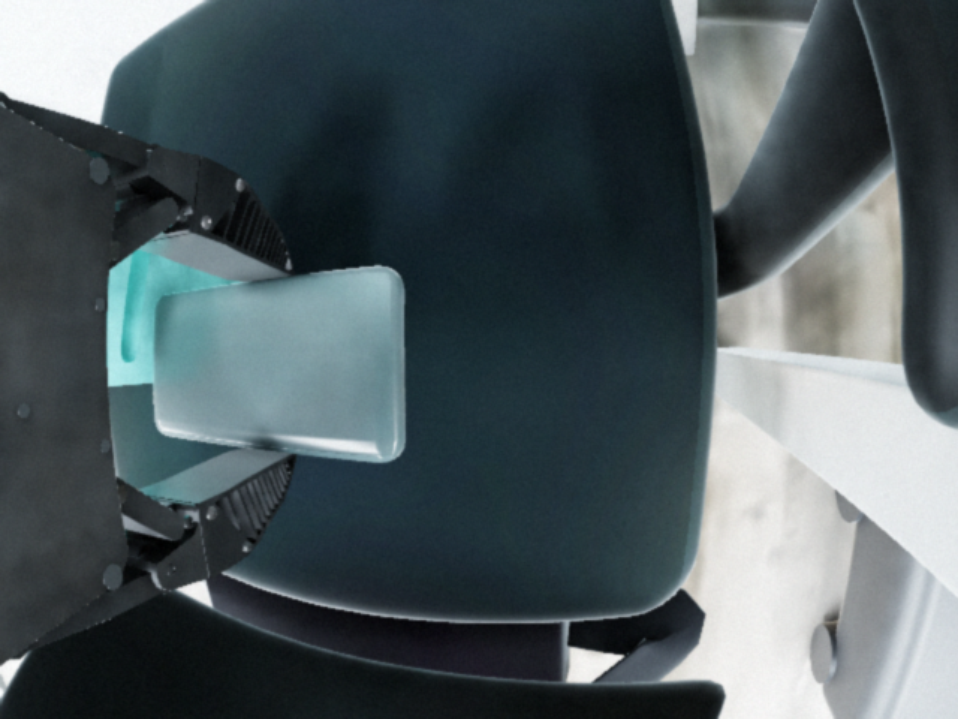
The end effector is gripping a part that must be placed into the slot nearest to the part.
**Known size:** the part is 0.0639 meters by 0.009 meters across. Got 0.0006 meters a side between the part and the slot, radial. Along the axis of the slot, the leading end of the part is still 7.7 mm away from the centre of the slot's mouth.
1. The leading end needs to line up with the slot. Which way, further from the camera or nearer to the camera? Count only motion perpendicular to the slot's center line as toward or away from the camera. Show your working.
Leading end at (156, 365), slot at (135, 291)
Gap along the axis ≈ 7.7 mm
Pushed straight in, it lands at (148, 361)
Its miss has a component of 30.9 px further from the camera
Scale that way ≈ 1.68 px/mm
Offset = 30.9 / 1.68 = 18.4 mm
Answer: nearer
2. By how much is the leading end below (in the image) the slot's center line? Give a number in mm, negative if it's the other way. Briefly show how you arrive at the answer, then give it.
Leading end at (156, 365), slot at (135, 291)
Gap along the axis ≈ 7.7 mm
Pushed straight in, it lands at (148, 361)
Its miss has a component of 63.8 px toward the bottom of the picture
Scale that way ≈ 2.17 px/mm
Offset = 63.8 / 2.17 = 29.4 mm
Answer: 29.4
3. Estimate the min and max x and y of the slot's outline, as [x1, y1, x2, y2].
[121, 219, 153, 362]
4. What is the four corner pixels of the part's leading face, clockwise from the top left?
(152, 303), (162, 304), (163, 425), (153, 426)
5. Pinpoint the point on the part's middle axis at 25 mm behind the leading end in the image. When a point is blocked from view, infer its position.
(188, 365)
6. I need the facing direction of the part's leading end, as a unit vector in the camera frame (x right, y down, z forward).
[-0.96, 0.01, 0.28]
